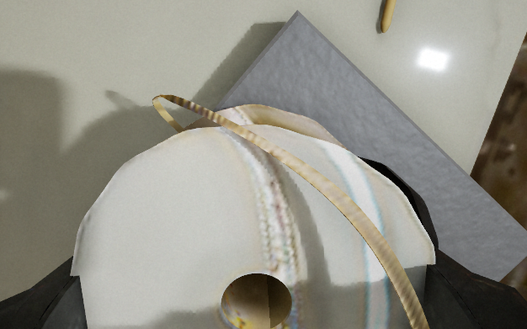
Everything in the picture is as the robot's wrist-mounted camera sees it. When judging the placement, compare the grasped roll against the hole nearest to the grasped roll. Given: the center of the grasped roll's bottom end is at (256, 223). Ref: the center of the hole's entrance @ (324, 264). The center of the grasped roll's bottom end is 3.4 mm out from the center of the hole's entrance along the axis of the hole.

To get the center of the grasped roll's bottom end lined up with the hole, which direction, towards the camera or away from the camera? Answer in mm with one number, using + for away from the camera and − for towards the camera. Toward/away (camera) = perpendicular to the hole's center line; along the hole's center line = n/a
+22.1
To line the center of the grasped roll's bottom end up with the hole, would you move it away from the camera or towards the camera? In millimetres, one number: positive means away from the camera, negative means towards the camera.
+22.1
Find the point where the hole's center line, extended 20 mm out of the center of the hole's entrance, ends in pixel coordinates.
(338, 298)
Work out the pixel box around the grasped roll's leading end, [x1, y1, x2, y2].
[136, 104, 372, 325]
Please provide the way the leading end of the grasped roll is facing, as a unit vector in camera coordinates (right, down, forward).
[-0.04, -0.23, 0.97]
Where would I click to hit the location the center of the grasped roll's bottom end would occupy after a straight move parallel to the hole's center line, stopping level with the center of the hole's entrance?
(256, 219)
